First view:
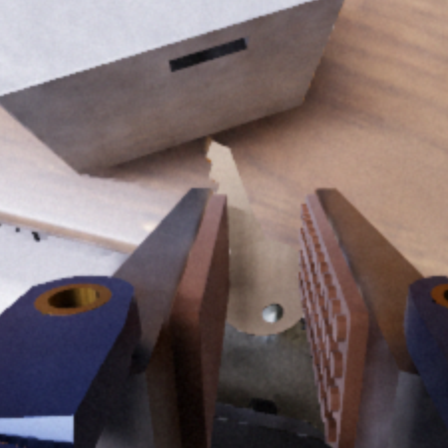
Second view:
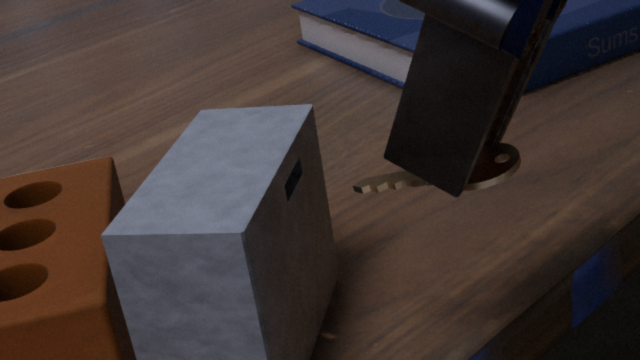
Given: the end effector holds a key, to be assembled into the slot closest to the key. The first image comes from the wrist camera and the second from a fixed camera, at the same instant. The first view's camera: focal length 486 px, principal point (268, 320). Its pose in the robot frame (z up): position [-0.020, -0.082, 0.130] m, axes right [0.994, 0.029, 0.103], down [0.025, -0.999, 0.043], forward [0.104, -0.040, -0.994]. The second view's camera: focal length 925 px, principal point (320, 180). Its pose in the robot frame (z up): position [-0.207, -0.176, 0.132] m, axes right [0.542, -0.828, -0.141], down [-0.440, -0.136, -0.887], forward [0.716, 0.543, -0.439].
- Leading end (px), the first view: (213, 142)
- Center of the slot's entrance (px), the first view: (209, 54)
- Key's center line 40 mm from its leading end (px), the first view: (270, 309)
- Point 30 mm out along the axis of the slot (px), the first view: (253, 184)
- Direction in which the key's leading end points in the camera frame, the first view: [-0.32, -0.94, 0.09]
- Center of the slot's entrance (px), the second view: (293, 178)
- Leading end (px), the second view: (353, 188)
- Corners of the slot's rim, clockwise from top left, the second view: (299, 156), (302, 172), (287, 203), (284, 185)
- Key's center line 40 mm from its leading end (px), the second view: (498, 162)
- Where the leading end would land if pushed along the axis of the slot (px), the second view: (289, 189)
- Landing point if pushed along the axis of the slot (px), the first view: (185, 63)
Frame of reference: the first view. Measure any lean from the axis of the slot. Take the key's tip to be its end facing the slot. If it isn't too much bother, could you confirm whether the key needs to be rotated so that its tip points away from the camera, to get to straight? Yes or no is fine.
No
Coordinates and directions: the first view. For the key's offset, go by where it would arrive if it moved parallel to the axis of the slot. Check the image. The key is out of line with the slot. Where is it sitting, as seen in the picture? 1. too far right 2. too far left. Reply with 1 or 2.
2
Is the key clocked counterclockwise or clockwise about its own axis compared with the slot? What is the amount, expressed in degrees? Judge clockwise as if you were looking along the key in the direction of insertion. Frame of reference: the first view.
Counterclockwise, 1°
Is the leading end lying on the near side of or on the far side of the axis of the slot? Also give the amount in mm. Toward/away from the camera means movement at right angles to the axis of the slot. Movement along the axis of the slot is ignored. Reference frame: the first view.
0 mm
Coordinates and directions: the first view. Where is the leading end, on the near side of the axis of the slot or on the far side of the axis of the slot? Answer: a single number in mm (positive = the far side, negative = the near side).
0
